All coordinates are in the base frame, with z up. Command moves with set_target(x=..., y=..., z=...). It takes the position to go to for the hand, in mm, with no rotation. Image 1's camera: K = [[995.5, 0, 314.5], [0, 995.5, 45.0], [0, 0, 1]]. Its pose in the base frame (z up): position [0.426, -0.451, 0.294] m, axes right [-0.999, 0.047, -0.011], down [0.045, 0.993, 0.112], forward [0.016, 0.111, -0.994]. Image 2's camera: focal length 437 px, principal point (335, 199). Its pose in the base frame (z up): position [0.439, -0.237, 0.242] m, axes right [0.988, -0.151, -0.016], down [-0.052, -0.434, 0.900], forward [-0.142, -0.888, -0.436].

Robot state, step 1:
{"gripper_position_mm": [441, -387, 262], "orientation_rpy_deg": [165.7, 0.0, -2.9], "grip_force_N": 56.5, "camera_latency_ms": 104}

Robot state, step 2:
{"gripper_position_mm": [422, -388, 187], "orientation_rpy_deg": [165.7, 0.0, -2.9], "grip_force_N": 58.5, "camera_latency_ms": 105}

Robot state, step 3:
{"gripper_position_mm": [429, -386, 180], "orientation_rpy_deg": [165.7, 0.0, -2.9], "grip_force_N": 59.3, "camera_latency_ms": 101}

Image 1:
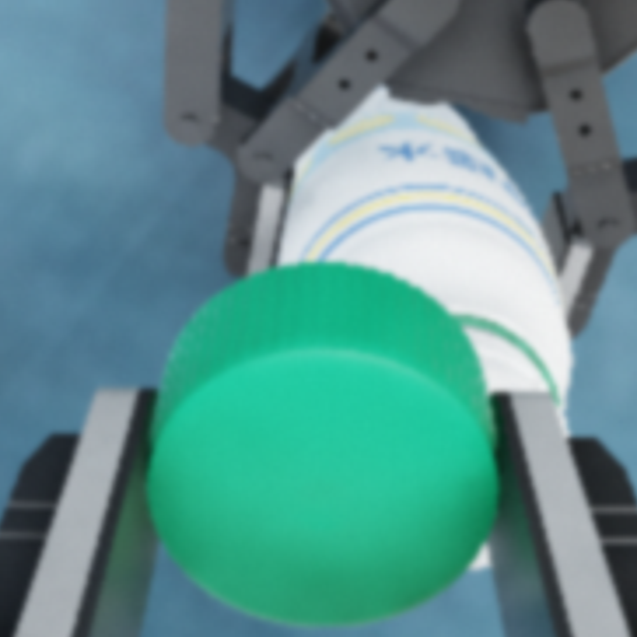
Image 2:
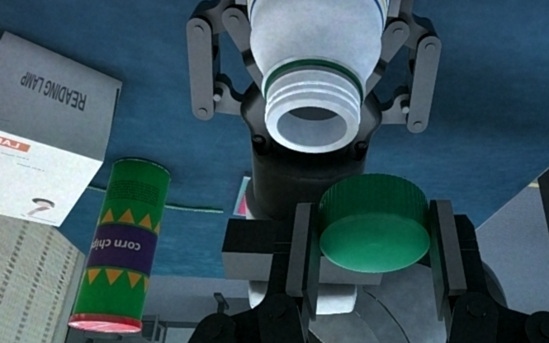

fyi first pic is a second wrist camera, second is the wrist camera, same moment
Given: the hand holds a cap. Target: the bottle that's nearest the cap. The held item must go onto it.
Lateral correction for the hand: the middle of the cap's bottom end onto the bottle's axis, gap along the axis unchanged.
set_target(x=409, y=-363, z=180)
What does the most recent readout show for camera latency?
101 ms
